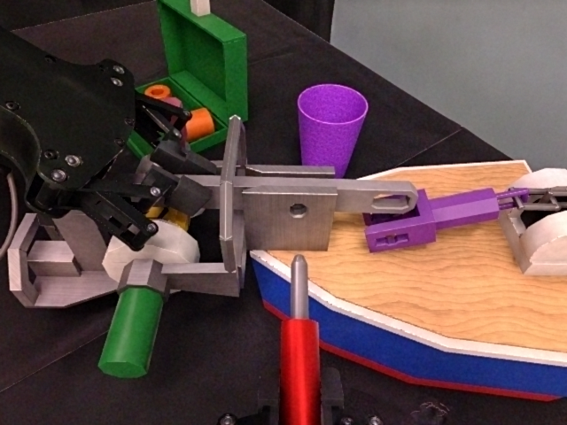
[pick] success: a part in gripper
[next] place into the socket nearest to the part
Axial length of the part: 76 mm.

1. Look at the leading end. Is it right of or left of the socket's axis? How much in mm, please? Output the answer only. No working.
0 mm
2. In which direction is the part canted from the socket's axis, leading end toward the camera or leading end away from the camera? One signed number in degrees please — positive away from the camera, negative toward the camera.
-9
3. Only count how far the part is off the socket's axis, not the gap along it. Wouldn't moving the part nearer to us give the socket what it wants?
No
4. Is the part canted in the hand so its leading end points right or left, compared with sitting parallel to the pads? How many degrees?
Left, 1°
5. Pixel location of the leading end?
[299, 255]
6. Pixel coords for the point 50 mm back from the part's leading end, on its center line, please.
[299, 363]
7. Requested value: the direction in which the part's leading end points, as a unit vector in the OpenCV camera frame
[0.02, -0.85, 0.53]
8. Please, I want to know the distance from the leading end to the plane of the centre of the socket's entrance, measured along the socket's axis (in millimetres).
32 mm
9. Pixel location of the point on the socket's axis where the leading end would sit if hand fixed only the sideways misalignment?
[299, 259]
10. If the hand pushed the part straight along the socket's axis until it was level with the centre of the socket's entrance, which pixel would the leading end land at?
[298, 206]
